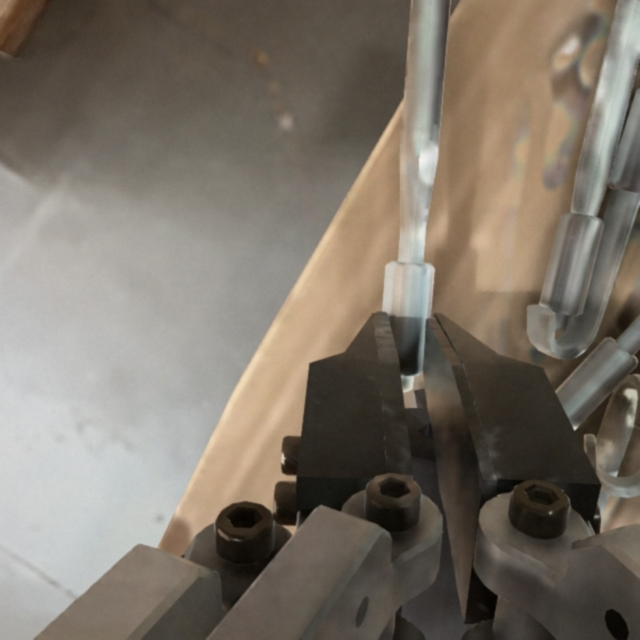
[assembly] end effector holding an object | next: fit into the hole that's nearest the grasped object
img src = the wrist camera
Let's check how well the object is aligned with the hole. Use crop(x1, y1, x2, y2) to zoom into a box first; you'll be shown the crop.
crop(260, 250, 520, 510)
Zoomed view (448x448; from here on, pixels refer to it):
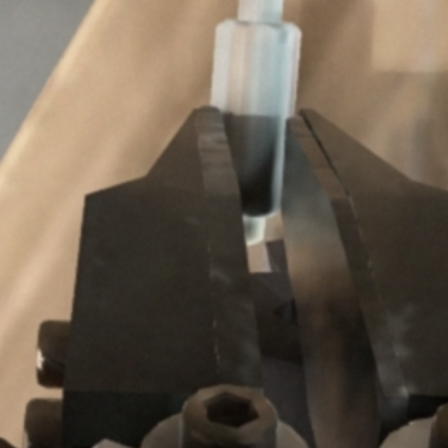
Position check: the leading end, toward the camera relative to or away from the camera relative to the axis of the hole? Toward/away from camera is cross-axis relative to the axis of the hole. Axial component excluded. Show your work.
Leading end at (242, 242), hole at (327, 316)
Gap along the axis ≈ 5.8 mm
Pushed straight in, it lands at (236, 294)
Its miss has a component of 10.9 px away from the camera
Scale that way ≈ 2.93 px/mm
Offset = 10.9 / 2.93 = 3.7 mm
Final answer: away
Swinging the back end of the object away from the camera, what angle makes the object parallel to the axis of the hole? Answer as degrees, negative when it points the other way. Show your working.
Leading end at (242, 242)
20 mm back along its center line: (256, 55)
If it were straight, that would be at (260, 55)
The difference has a component of 0.5 px away from the camera
At about 1.17 px/mm, that's 0.5 / 1.17 = 0.4 mm
Its back end leans asin(0.4 / 20) = 1° that way, so its leading end points toward the camera
Final answer: -1
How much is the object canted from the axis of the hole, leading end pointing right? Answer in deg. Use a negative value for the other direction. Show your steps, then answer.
Leading end at (242, 242)
20 mm back along its center line: (256, 55)
If it were straight, that would be at (260, 55)
The difference has a component of 3.8 px left
At about 9.7 px/mm, that's 3.8 / 9.7 = 0.4 mm
Its back end leans asin(0.4 / 20) = 1° that way, so its leading end points right
Final answer: 1
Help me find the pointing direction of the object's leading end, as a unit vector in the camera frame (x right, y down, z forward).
[-0.06, 0.99, 0.15]
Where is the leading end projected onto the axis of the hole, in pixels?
(333, 262)
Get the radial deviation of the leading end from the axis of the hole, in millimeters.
10.3
